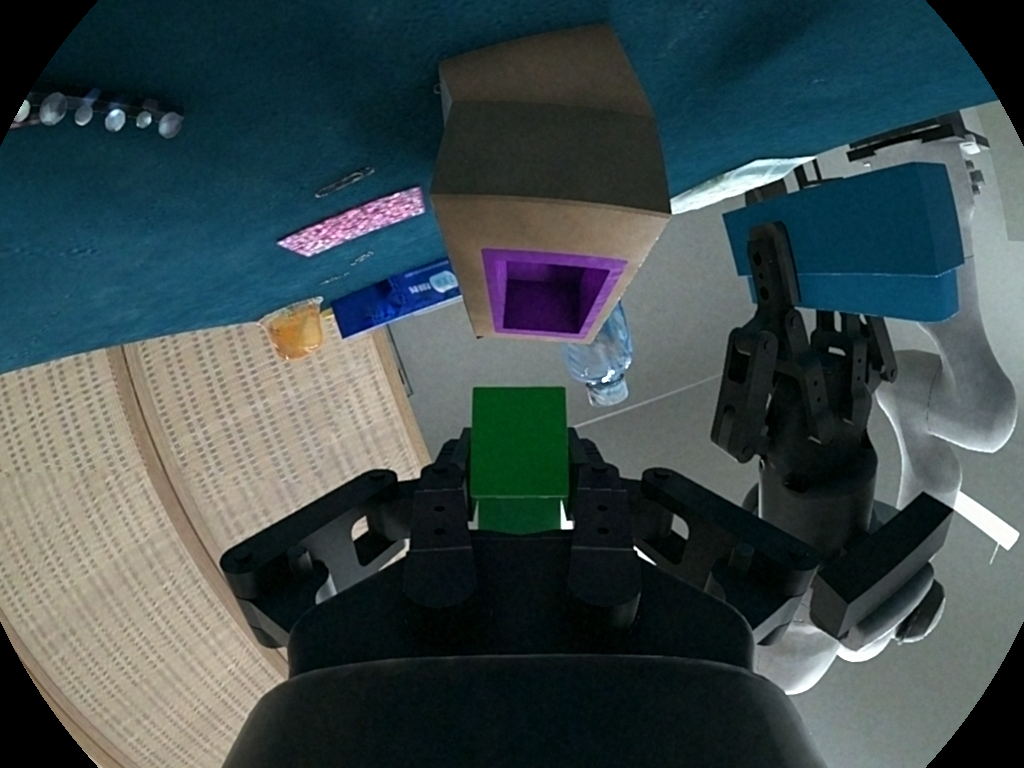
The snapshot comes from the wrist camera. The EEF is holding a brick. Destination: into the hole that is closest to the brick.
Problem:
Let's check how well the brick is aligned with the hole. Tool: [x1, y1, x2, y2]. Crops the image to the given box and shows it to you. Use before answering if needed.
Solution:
[300, 220, 780, 700]
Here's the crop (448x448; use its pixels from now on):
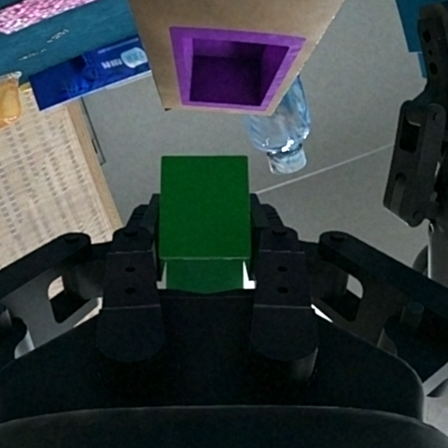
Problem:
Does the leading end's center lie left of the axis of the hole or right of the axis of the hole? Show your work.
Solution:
Leading end at [204, 176], hole at [229, 78]
Gap along the axis ≈ 39.1 mm
Pushed straight in, it lands at [210, 90]
Its miss has a component of 18.3 px left
Scale that way ≈ 2.3 px/mm
Offset = 18.3 / 2.3 = 8.0 mm
Answer: left
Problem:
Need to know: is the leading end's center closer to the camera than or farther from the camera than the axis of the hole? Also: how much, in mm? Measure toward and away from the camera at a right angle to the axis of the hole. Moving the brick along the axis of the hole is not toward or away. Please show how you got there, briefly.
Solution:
Leading end at [204, 176], hole at [229, 78]
Gap along the axis ≈ 39.1 mm
Pushed straight in, it lands at [210, 90]
Its miss has a component of 13.2 px farther from the camera
Scale that way ≈ 0.83 px/mm
Offset = 13.2 / 0.83 = 15.9 mm
Answer: 15.9 mm farther
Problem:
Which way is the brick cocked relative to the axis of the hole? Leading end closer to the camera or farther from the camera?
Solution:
farther
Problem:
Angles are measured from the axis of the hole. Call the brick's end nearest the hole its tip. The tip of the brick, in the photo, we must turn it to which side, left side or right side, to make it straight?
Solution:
right
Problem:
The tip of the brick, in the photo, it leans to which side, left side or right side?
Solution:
left
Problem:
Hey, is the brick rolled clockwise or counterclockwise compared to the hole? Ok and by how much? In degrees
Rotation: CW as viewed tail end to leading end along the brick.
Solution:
1 degree counterclockwise
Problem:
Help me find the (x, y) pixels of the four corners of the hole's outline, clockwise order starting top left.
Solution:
[182, 37], [290, 46], [260, 106], [188, 101]
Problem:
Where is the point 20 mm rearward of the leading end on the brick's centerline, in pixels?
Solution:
[204, 222]
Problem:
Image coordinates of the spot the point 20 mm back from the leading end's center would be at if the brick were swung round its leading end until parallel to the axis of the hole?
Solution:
[200, 222]
